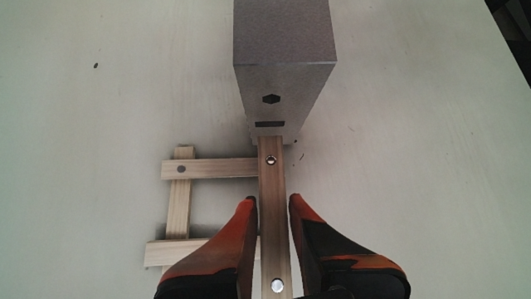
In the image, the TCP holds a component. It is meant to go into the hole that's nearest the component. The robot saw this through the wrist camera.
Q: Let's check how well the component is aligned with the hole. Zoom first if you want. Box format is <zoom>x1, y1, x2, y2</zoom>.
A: <zoom>210, 90, 360, 240</zoom>
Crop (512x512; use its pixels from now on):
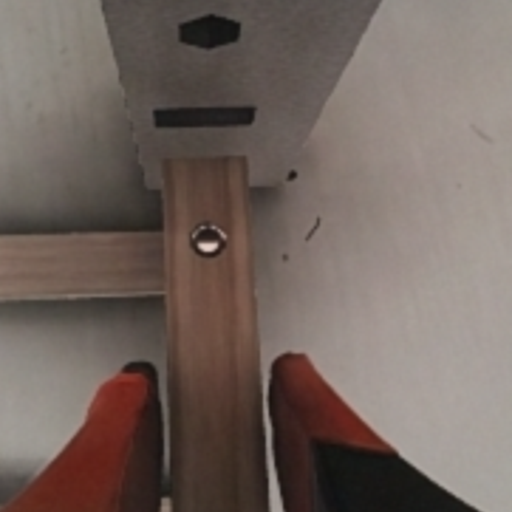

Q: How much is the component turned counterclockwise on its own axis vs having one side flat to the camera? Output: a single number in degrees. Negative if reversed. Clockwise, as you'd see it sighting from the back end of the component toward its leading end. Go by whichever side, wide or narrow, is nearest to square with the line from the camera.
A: -2

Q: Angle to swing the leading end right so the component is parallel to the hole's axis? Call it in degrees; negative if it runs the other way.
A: 0

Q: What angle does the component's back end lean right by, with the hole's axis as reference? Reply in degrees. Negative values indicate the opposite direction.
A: 0

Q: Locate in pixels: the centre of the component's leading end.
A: [203, 162]

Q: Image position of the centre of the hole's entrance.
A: [204, 117]

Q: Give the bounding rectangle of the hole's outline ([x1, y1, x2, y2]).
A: [152, 105, 257, 128]

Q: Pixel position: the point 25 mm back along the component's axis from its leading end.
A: [209, 277]

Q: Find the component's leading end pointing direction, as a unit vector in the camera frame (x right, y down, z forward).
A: [-0.04, -0.96, 0.27]

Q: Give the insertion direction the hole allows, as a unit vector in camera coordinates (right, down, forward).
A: [-0.03, -0.97, 0.24]

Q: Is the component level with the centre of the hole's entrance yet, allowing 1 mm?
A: No

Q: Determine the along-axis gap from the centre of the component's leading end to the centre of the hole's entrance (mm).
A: 9.1

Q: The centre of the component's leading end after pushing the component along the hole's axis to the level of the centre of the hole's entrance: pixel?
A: [202, 123]

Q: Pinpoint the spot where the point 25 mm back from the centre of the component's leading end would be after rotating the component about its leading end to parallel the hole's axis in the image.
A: [208, 277]
